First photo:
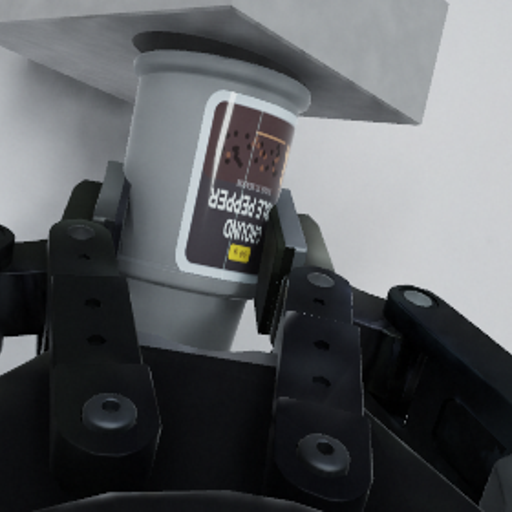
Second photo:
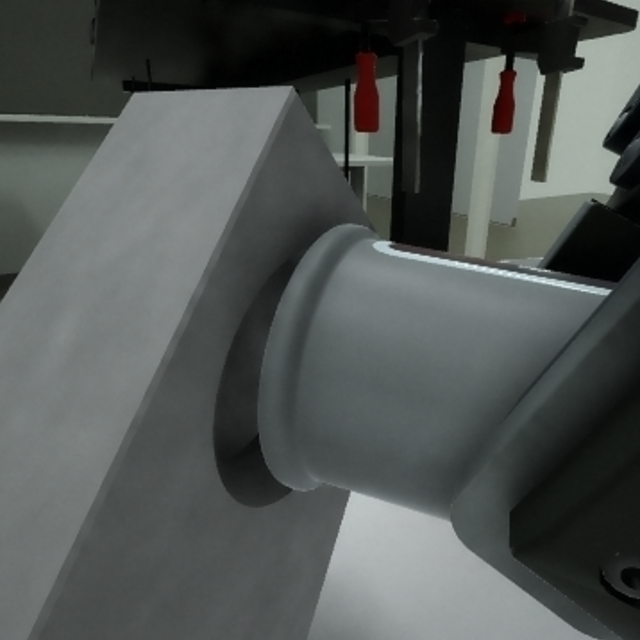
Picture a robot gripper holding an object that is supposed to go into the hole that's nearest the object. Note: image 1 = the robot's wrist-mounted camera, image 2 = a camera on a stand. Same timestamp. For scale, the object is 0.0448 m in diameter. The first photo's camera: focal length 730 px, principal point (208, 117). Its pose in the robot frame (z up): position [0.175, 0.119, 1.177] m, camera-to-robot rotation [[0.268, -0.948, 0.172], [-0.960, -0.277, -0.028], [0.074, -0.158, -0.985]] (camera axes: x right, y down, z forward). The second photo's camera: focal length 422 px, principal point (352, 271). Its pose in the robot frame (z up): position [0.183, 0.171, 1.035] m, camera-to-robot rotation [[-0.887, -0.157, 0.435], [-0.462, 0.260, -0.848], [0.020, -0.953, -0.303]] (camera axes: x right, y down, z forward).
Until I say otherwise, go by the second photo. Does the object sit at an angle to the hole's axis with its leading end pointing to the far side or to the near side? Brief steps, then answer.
Leading end at (329, 348)
20 mm back along its center line: (440, 377)
If it were straight, that would be at (438, 378)
The difference has a component of 1.5 px to the far side
At about 1.34 px/mm, that's 1.5 / 1.34 = 1.1 mm
Its tail end leans asin(1.1 / 20) = 3° that way, so its leading end points to the near side
Final answer: Near side

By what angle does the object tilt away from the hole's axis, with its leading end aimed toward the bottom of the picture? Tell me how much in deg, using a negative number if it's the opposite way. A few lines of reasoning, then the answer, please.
Leading end at (329, 348)
20 mm back along its center line: (440, 377)
If it were straight, that would be at (438, 378)
The difference has a component of 1.7 px toward the top of the picture
At about 6.42 px/mm, that's 1.7 / 6.42 = 0.3 mm
Its tail end leans asin(0.3 / 20) = 1° that way, so its leading end points toward the bottom of the picture
Final answer: 1
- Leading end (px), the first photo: (223, 76)
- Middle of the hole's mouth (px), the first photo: (217, 66)
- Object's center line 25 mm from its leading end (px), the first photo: (201, 174)
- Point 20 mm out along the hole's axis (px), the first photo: (196, 140)
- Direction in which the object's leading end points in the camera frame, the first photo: [0.22, -0.96, 0.15]
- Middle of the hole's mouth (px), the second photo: (307, 371)
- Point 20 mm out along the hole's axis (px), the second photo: (412, 403)
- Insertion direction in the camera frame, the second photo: [-0.89, -0.16, 0.43]
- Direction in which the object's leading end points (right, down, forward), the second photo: [-0.91, -0.16, 0.38]
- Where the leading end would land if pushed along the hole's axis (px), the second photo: (313, 344)
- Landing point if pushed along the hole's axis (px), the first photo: (226, 64)

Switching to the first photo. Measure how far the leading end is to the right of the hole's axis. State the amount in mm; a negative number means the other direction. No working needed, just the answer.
2.0

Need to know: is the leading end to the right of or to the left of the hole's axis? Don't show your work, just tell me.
Right
